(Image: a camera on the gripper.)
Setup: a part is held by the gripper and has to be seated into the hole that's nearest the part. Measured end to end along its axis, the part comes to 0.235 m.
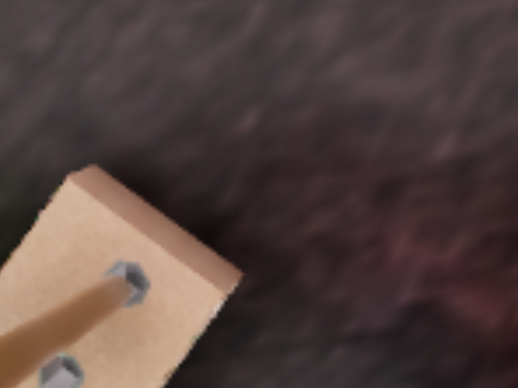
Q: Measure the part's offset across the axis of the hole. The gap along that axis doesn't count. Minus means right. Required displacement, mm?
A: -1.3 mm
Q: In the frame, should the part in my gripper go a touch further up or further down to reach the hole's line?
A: up
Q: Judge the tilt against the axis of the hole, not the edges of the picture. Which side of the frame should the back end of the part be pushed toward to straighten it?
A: Right
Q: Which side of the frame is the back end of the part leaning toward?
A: Left
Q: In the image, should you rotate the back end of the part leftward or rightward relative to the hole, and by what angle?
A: Rightward, 4°
